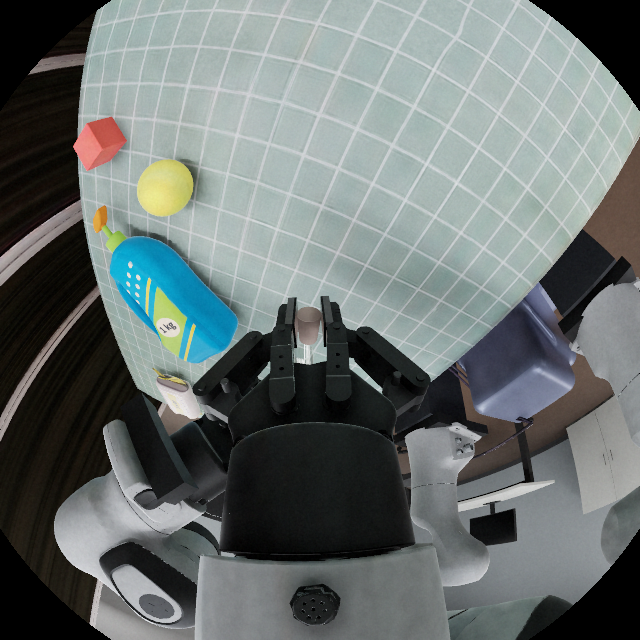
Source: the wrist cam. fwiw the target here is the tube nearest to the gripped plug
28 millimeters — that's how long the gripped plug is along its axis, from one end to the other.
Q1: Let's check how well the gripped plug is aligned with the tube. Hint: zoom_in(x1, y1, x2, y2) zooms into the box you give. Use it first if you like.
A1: zoom_in(260, 300, 360, 400)
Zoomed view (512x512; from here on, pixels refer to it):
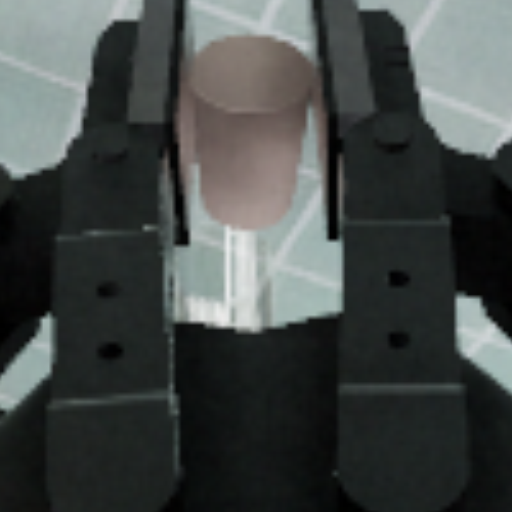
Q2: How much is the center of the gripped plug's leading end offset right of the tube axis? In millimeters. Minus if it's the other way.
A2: 5
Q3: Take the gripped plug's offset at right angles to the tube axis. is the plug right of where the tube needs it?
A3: yes
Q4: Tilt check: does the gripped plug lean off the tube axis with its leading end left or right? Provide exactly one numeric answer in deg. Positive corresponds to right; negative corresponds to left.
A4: -4
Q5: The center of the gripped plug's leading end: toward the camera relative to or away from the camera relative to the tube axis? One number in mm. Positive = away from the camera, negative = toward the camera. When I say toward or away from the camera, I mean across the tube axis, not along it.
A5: -4
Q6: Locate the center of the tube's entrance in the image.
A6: (220, 260)
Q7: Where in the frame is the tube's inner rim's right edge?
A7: (267, 257)
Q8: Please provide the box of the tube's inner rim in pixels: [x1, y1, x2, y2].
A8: [173, 225, 267, 298]
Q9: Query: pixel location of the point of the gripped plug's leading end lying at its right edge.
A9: (293, 197)
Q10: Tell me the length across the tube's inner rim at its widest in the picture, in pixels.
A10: 94 px
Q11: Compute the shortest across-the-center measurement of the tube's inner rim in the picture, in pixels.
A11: 72 px
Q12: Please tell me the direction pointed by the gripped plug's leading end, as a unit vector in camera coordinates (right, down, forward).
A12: [-0.05, 0.76, 0.65]
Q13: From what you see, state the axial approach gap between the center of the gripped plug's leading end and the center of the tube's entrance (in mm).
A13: 20 mm
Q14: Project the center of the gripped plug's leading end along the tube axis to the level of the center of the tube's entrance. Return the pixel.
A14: (251, 274)
